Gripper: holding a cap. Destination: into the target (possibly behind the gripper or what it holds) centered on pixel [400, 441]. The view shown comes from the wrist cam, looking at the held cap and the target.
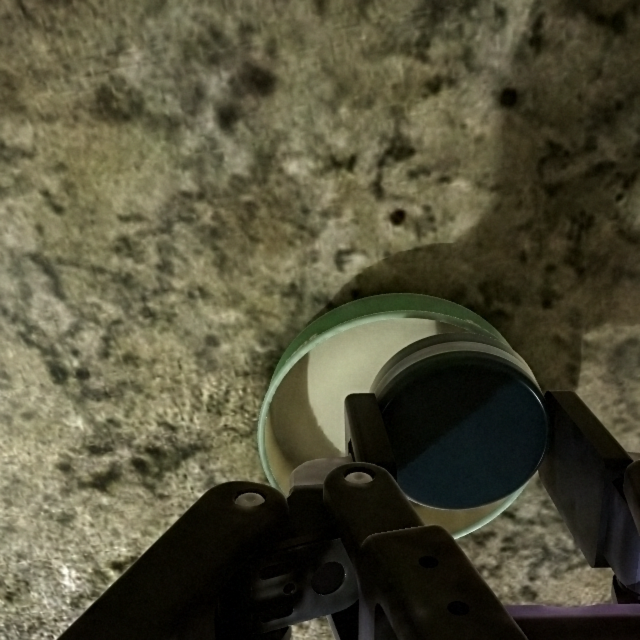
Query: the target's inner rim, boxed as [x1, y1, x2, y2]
[265, 319, 537, 546]
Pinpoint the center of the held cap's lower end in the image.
[451, 407]
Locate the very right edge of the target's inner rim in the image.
[538, 415]
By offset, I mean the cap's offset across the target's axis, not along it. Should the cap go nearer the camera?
No
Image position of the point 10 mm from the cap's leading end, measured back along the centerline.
[458, 431]
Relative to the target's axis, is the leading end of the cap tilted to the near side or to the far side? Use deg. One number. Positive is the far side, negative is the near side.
1
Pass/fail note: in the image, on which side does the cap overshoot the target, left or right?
Right
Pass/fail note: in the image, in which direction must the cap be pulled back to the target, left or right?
Left
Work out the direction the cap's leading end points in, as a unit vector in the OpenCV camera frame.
[0.01, -0.43, 0.90]
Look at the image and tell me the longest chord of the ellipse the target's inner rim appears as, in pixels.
275
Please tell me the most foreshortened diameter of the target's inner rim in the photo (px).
225
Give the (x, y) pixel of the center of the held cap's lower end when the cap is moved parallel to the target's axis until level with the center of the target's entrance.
[446, 388]
